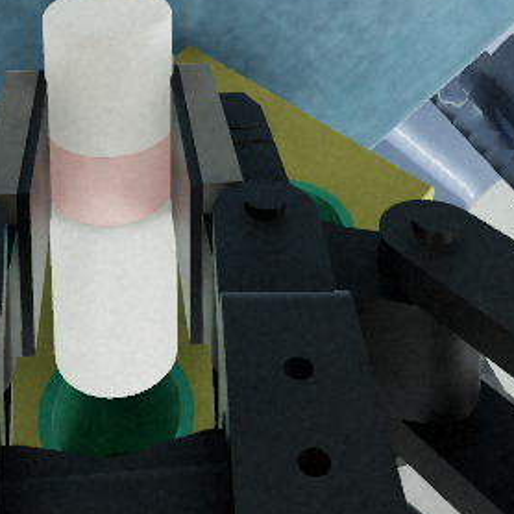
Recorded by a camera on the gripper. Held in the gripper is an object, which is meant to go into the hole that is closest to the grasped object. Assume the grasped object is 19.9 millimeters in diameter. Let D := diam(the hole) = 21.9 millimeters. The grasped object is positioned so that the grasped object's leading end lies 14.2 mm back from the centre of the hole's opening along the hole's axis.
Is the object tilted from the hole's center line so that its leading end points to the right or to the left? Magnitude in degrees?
1° left
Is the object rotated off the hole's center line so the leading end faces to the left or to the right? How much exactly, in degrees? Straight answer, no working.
1° left
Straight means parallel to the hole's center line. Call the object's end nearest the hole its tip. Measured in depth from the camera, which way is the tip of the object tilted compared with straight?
Toward the camera
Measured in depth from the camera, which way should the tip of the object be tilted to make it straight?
Away from the camera
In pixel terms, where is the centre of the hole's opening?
[116, 409]
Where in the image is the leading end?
[116, 352]
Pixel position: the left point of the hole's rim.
[51, 416]
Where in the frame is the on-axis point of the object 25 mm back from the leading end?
[113, 215]
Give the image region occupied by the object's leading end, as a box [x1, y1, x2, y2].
[55, 310, 177, 401]
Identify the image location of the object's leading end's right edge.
[177, 347]
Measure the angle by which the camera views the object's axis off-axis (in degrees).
49
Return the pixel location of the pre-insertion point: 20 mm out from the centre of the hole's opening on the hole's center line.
[113, 330]
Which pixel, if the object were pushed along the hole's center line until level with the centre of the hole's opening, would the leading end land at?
[119, 408]
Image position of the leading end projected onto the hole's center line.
[114, 354]
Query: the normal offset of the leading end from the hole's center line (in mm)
0.5
